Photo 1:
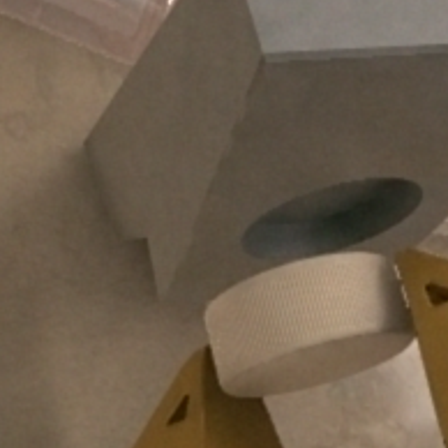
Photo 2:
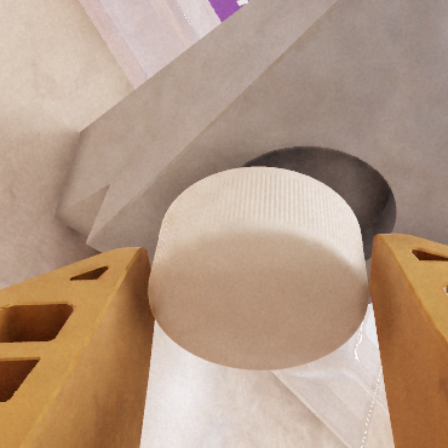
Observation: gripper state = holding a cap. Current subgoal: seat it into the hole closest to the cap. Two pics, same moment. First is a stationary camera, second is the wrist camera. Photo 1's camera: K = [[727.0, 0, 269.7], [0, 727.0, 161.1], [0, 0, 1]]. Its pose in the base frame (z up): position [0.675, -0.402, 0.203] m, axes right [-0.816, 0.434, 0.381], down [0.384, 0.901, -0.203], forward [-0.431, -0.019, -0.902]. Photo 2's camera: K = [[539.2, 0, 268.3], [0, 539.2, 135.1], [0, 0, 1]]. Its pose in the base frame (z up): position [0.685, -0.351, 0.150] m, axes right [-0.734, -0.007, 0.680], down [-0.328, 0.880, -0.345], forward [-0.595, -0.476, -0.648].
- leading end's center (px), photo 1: (300, 294)
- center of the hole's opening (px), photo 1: (332, 222)
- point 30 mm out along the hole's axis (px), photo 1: (380, 377)
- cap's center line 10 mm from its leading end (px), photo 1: (315, 347)
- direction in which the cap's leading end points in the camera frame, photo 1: [-0.24, -0.85, 0.47]
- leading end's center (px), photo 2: (260, 246)
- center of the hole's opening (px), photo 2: (305, 218)
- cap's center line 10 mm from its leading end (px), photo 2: (258, 290)
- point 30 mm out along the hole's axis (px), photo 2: (309, 352)
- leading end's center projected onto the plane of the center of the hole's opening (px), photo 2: (263, 199)
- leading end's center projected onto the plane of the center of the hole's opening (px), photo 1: (283, 233)
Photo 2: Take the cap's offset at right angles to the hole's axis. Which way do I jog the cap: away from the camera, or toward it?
away
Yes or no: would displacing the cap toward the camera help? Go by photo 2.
No
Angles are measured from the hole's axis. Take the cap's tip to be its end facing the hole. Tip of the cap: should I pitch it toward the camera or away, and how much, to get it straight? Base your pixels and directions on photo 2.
Toward, 2°
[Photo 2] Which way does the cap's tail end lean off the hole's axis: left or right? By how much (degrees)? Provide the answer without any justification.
right, 1 degree
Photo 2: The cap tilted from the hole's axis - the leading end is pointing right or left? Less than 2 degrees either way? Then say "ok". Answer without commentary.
ok
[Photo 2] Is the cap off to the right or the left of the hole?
It's off to the left.
